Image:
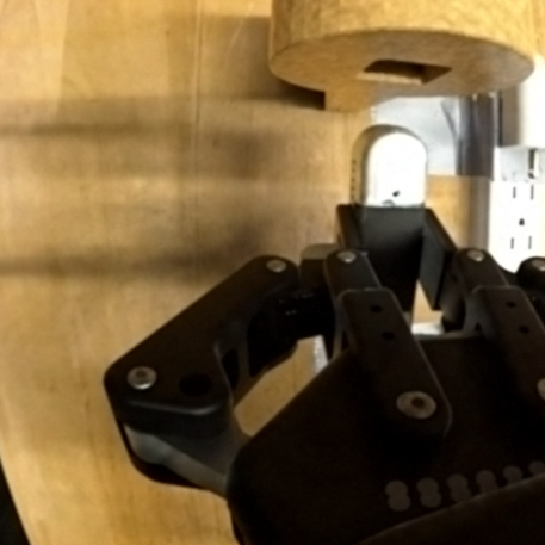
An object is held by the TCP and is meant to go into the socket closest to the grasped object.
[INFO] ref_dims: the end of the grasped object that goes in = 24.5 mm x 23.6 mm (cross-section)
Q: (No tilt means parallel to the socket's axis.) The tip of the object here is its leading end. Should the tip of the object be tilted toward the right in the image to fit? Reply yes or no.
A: no
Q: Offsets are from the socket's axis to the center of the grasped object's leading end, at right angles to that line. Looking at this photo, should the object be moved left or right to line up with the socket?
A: It should be moved right.
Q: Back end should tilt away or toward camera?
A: toward
